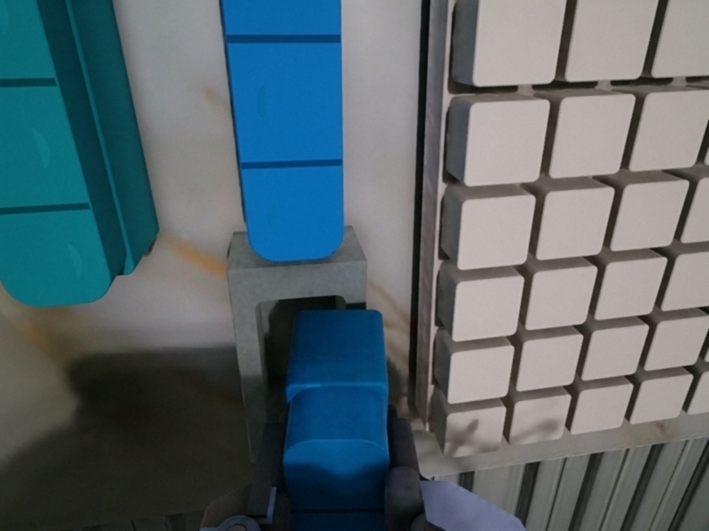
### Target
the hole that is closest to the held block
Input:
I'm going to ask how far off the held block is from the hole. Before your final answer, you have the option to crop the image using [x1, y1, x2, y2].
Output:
[190, 131, 590, 531]
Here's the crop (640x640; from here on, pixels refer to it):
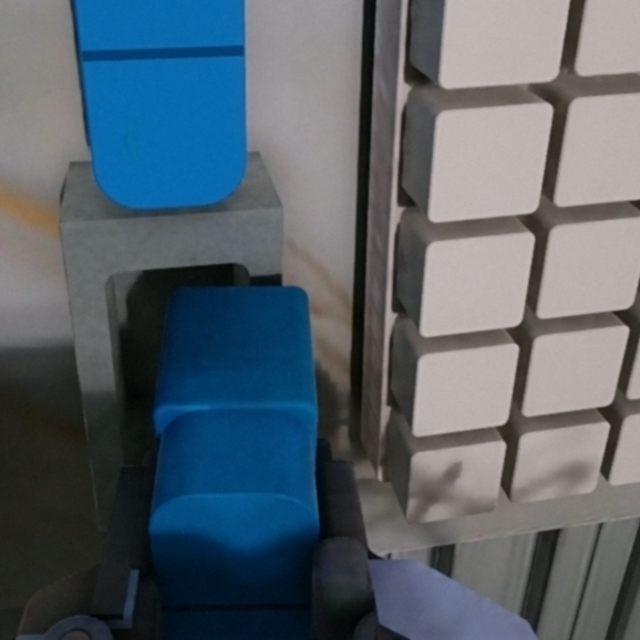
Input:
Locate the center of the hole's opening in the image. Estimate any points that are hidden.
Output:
(183, 380)
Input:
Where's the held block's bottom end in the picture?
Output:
(240, 390)
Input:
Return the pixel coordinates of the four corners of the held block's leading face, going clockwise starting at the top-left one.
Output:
(166, 286), (309, 284), (302, 478), (182, 479)
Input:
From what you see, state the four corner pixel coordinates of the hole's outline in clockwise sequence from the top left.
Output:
(103, 272), (249, 261), (251, 469), (125, 484)
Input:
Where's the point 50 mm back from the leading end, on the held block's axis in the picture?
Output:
(237, 574)
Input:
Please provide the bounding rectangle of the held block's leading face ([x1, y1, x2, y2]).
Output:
[166, 284, 309, 479]
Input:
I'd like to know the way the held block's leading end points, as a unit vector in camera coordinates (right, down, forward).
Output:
[-0.01, -0.50, 0.86]
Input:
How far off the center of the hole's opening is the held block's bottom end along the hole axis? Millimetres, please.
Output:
5 mm
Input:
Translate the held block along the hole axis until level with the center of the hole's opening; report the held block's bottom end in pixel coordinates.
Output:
(237, 377)
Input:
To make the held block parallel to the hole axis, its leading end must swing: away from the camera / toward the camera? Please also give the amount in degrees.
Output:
Away, 3°
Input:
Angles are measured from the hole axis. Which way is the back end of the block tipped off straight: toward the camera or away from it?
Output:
The back end is tipped away from the camera.
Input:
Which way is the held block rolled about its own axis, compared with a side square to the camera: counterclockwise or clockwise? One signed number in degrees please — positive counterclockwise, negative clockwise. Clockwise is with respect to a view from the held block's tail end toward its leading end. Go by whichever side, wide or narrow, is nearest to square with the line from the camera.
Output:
2
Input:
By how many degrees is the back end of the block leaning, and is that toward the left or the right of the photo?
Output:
9°, toward the left.
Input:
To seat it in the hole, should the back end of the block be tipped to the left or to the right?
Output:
right
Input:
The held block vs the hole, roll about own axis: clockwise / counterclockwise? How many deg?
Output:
Counterclockwise, 1°
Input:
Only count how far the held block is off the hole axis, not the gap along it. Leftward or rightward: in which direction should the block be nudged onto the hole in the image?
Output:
Leftward
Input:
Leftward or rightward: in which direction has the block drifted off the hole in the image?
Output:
Rightward
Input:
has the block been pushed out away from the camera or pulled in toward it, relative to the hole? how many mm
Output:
pushed out away from the camera, 2 mm
